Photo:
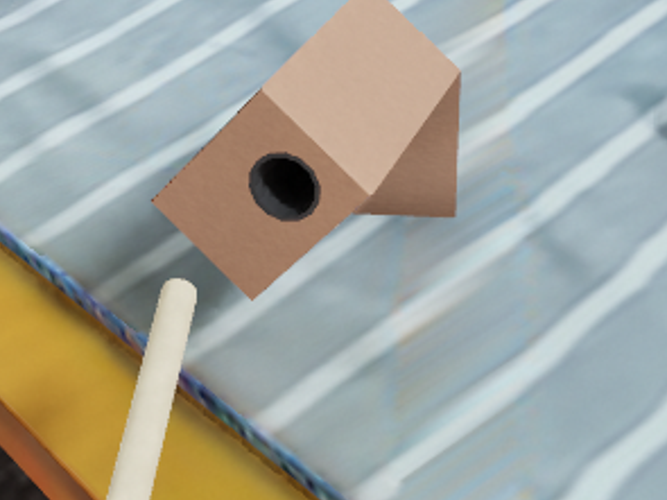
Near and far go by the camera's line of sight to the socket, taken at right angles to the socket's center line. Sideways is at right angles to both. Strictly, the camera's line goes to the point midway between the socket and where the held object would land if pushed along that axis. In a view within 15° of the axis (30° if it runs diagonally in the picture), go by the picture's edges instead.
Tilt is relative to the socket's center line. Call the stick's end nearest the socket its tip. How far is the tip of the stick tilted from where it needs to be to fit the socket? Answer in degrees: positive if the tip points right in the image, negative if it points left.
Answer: -18°
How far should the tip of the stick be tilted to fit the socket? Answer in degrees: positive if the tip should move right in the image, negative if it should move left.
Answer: +18°
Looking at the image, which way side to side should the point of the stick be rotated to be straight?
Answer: Right
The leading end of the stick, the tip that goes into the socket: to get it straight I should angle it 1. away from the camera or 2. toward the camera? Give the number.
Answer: 1
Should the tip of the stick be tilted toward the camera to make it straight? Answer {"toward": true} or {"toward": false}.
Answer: {"toward": false}
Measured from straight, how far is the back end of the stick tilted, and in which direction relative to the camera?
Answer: 2°, away from the camera
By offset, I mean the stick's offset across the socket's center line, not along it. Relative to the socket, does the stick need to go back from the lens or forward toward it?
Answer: Forward toward the lens, 9.7 mm.
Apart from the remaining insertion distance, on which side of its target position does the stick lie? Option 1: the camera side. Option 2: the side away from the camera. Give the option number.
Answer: 2
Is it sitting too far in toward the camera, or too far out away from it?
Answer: Too far out away from it
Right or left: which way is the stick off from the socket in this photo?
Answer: It's off to the left.
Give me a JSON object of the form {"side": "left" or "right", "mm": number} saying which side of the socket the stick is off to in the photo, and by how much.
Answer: {"side": "left", "mm": 1.9}
